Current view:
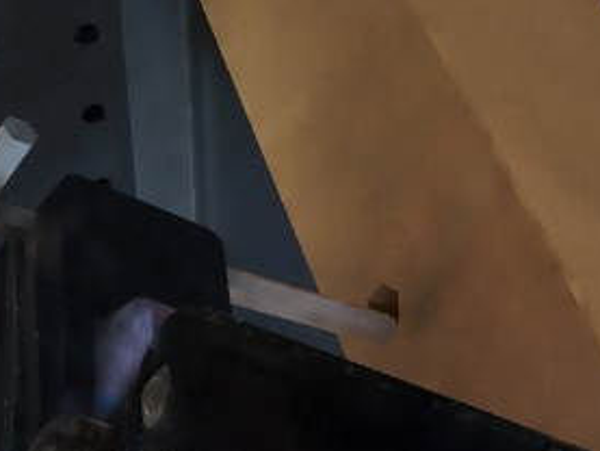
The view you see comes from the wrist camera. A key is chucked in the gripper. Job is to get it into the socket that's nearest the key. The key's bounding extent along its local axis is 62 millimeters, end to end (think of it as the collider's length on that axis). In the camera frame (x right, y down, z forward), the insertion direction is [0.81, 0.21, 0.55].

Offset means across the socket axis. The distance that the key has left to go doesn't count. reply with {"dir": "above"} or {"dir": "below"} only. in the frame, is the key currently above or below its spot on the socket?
{"dir": "below"}

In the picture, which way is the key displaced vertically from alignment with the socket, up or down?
Down

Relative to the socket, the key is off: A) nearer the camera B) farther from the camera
A

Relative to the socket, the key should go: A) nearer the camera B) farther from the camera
B

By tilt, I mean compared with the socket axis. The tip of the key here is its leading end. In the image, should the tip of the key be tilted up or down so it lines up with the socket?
up

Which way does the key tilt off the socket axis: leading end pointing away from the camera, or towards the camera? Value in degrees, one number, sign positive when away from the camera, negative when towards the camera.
1

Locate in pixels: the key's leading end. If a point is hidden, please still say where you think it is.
(386, 330)

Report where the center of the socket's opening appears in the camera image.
(383, 310)

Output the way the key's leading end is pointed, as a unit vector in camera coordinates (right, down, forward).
[0.78, 0.31, 0.54]

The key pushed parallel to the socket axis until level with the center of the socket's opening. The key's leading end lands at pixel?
(409, 334)

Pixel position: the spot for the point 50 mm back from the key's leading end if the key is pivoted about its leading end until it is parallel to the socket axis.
(34, 272)
